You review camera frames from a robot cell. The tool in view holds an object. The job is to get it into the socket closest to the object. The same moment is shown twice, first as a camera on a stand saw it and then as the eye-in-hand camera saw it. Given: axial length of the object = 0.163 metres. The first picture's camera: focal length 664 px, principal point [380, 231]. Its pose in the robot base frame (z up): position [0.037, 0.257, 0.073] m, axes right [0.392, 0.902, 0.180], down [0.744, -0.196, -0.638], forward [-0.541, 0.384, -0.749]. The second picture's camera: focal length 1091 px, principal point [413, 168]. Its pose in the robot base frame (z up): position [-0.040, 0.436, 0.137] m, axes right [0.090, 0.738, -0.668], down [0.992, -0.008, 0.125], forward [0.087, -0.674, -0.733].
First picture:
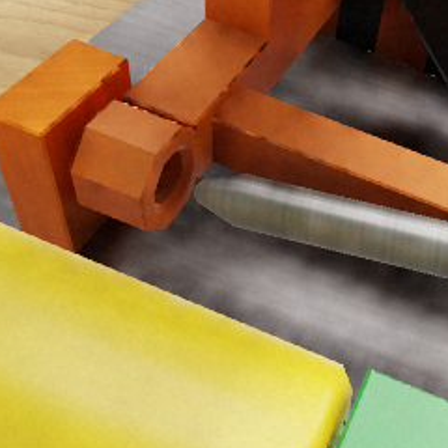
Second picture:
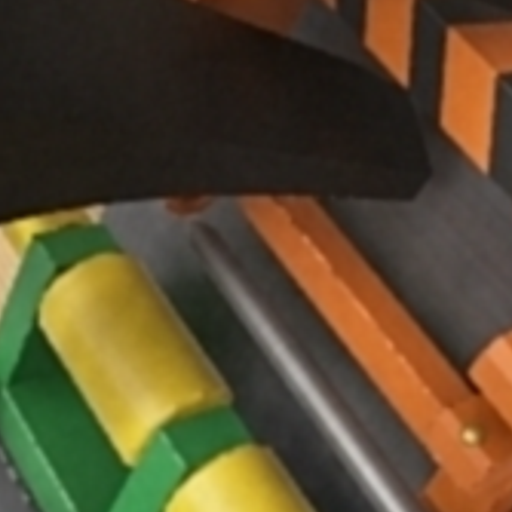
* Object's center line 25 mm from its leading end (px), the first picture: [413, 241]
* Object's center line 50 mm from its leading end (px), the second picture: [335, 419]
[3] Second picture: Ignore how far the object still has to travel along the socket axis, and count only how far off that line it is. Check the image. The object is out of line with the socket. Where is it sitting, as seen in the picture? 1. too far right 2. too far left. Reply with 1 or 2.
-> 2
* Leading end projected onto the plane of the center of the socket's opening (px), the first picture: [159, 174]
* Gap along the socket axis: 4.9 mm
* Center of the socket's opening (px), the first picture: [173, 180]
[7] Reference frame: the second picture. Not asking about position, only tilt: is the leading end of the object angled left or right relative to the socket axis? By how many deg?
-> 0°
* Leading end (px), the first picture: [198, 190]
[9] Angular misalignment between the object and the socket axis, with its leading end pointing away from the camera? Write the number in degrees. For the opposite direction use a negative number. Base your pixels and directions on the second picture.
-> +8
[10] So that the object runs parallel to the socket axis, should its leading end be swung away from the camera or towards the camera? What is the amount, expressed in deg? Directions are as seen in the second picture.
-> Towards, 8°
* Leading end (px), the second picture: [192, 223]
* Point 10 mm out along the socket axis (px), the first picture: [249, 210]
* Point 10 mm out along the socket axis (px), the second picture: [226, 228]
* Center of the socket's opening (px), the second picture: [198, 191]
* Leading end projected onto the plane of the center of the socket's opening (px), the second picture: [179, 205]
